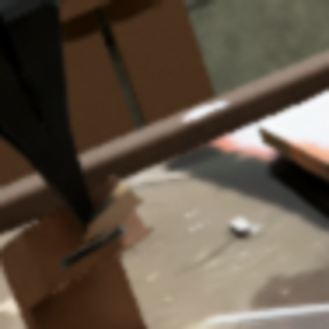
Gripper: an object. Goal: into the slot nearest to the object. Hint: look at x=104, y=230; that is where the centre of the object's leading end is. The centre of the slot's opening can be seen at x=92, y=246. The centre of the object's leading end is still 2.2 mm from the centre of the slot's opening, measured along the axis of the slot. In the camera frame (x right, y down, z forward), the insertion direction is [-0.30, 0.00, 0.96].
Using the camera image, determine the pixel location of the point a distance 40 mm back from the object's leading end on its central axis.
x=126, y=186
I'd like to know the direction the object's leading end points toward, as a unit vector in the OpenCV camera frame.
[-0.22, 0.18, 0.96]
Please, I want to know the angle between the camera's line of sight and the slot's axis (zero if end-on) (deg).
19°
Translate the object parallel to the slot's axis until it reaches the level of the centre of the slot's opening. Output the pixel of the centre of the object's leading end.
x=102, y=231
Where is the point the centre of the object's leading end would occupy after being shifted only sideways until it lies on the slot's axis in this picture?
x=93, y=245
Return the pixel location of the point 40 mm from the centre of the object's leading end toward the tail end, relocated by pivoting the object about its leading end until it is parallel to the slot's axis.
x=135, y=207
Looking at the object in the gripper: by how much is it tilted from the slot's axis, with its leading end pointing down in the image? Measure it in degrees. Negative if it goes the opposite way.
+11
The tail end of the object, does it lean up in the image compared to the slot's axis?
yes
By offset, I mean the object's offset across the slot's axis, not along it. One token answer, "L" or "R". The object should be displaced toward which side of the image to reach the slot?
L
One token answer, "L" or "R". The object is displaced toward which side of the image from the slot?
R
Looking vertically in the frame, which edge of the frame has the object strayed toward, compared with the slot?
The top edge
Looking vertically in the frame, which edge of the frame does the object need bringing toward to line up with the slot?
The bottom edge
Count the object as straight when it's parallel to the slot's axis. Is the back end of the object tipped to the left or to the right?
left
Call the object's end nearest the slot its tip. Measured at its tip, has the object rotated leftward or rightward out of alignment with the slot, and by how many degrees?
Rightward, 4°
